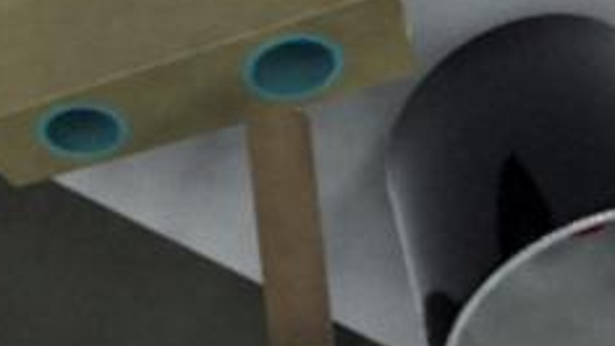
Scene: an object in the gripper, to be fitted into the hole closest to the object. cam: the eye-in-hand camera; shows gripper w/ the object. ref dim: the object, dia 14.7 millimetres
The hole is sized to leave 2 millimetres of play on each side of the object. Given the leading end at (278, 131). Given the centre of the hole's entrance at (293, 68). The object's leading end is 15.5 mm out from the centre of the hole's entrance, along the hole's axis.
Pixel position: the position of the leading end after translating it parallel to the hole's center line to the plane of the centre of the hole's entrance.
(272, 71)
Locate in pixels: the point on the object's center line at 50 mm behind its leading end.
(300, 326)
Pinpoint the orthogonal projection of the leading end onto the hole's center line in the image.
(299, 128)
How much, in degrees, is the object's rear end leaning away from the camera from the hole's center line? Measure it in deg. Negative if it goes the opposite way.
-7
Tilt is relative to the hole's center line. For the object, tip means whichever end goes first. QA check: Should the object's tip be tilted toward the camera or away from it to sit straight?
The tip should be tilted 7° toward the camera.
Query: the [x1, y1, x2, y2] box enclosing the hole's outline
[252, 40, 334, 94]
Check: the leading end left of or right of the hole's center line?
left
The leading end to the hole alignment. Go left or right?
right
